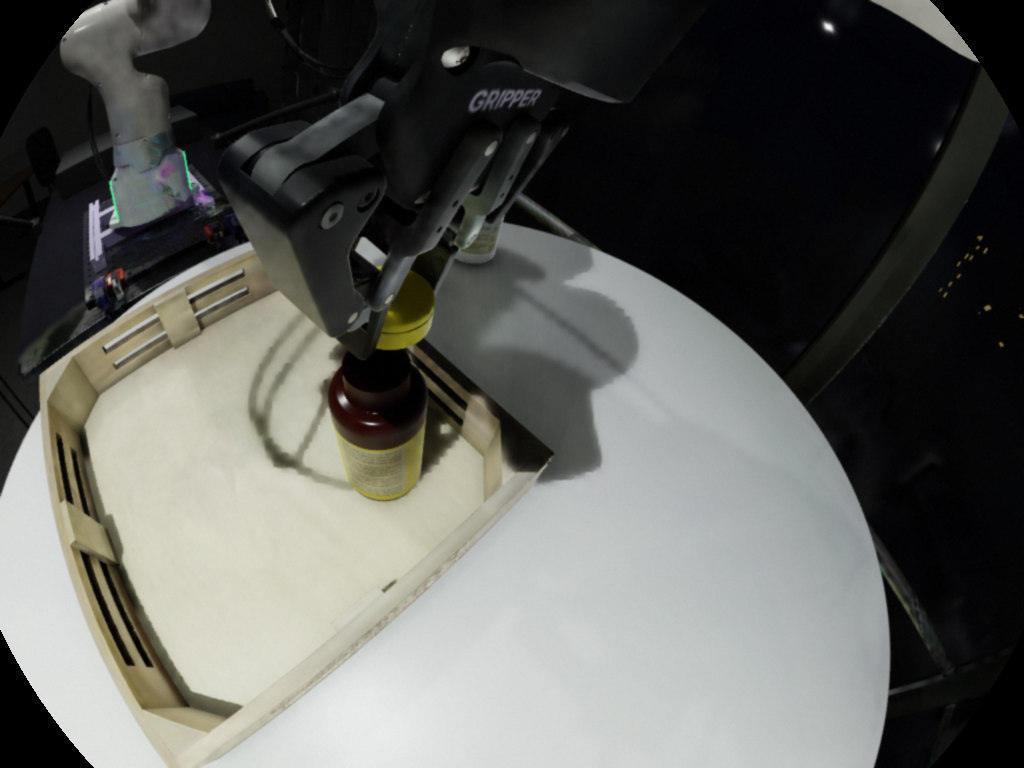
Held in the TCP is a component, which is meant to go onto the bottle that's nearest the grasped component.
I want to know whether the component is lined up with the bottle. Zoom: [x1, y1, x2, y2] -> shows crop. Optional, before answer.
[310, 220, 500, 410]
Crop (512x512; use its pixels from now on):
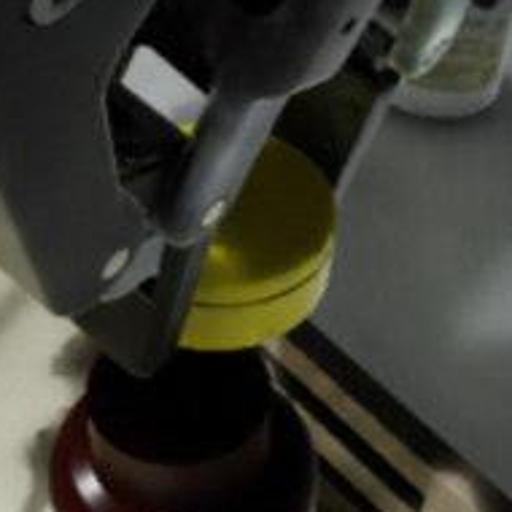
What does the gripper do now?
Swing the component's rear end 3.6° left and 3.2° to the far side, pivoting on its bottom. Move the component 0.58 cm left and 1.59 cm to the near side. Then slide it straight on.
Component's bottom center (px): [211, 259]
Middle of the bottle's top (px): [178, 388]
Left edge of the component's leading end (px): [93, 256]
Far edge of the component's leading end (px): [211, 181]
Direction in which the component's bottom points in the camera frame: [-0.31, 0.57, 0.76]
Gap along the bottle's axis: 1.46 cm
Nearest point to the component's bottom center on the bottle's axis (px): [176, 328]
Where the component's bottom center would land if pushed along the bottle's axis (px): [210, 320]
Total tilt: 4.8°
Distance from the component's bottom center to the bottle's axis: 1.69 cm
